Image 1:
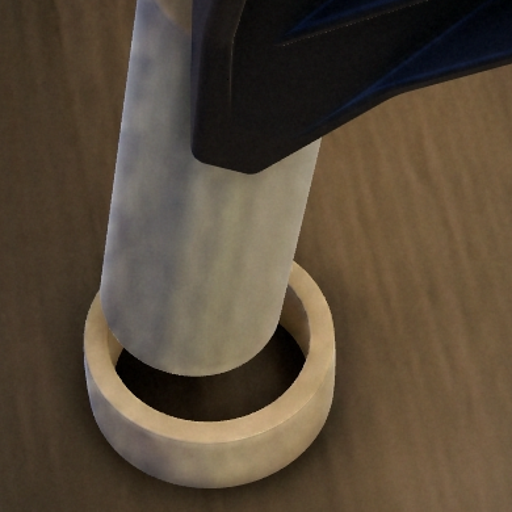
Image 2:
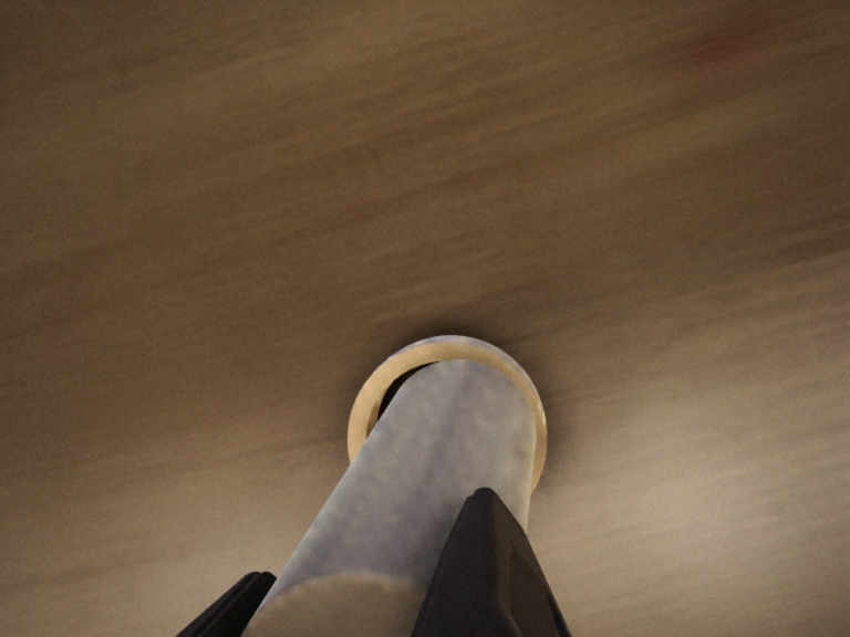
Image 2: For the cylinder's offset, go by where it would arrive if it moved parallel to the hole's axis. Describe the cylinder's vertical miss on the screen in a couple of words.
Too far up

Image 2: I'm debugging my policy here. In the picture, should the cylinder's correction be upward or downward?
Downward

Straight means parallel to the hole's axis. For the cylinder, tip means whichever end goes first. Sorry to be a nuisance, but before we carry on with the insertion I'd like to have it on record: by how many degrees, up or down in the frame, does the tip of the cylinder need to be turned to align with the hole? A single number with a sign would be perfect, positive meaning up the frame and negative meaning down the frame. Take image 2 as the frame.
-8°

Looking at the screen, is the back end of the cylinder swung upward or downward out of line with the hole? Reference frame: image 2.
downward

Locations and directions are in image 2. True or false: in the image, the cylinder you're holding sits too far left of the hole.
False

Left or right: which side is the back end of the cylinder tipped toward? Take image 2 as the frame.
Left
